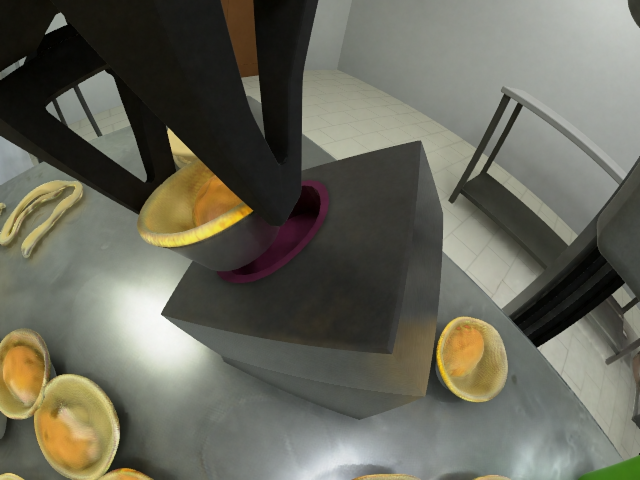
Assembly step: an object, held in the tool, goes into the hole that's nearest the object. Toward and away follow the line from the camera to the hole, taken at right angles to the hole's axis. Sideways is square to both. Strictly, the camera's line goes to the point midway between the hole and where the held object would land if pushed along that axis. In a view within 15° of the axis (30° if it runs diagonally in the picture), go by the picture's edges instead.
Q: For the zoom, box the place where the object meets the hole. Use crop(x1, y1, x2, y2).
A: crop(90, 150, 350, 410)
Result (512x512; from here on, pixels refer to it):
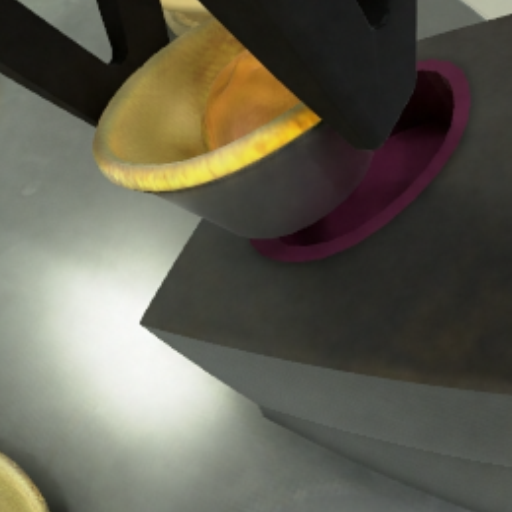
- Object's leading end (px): (296, 173)
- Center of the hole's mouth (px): (352, 149)
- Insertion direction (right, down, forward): [0.47, 0.66, 0.59]
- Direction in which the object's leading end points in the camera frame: [0.25, 0.71, 0.66]
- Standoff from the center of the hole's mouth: 5.7 mm
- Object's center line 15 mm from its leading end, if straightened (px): (242, 112)
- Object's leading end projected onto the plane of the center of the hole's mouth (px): (315, 194)
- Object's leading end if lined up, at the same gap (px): (334, 128)
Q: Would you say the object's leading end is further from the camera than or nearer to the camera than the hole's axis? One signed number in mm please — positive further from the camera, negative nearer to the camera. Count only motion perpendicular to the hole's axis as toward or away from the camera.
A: -3.7
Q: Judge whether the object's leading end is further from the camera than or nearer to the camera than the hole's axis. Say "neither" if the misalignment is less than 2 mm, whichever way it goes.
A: Nearer
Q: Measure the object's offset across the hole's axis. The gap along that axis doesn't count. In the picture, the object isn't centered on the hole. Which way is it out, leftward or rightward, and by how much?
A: Leftward, 10.6 mm
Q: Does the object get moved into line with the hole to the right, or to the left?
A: right
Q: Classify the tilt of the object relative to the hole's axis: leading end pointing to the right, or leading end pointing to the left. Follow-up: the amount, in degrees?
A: 10° left
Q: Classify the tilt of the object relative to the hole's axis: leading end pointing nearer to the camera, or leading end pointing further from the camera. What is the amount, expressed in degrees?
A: 8° further
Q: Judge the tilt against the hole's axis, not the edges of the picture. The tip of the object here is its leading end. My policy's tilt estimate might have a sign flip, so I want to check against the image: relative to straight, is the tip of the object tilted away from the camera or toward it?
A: The tip is tilted away from the camera.
